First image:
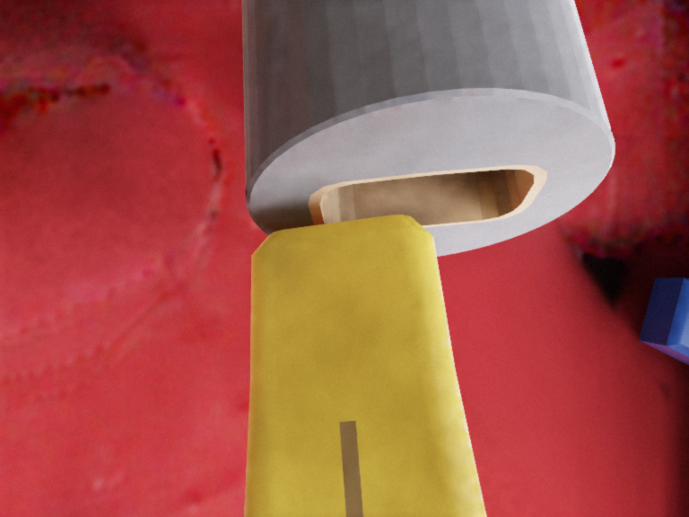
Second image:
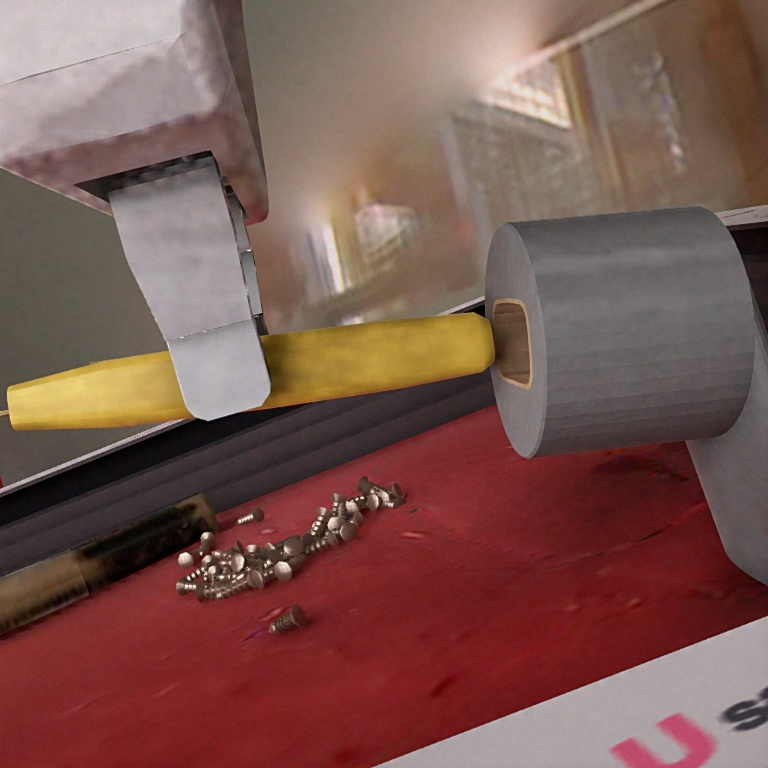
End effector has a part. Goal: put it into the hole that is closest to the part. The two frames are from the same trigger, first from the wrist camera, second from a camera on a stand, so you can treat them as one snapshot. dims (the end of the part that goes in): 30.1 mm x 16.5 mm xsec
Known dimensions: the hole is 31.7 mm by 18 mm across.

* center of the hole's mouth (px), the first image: (424, 203)
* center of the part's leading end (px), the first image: (342, 233)
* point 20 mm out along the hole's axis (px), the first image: (442, 331)
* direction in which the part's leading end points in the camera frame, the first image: [-0.07, -0.95, 0.29]
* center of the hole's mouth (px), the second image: (510, 341)
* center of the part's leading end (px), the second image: (484, 342)
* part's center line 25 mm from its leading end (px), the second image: (383, 357)
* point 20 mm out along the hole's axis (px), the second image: (425, 350)
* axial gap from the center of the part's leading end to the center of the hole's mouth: 3.4 mm
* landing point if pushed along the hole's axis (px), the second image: (498, 341)
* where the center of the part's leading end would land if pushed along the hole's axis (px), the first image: (341, 212)
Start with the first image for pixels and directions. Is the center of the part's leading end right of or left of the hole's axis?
left
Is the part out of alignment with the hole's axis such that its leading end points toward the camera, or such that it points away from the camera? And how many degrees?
3 degrees toward
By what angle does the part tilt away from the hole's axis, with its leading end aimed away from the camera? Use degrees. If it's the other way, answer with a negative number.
-3
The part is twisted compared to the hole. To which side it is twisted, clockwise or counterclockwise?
Counterclockwise
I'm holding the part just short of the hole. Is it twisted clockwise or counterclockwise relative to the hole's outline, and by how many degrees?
Counterclockwise, 7 degrees.
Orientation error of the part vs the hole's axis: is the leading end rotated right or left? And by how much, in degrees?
1 degree right
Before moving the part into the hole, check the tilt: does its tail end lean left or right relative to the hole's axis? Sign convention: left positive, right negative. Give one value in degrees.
+1
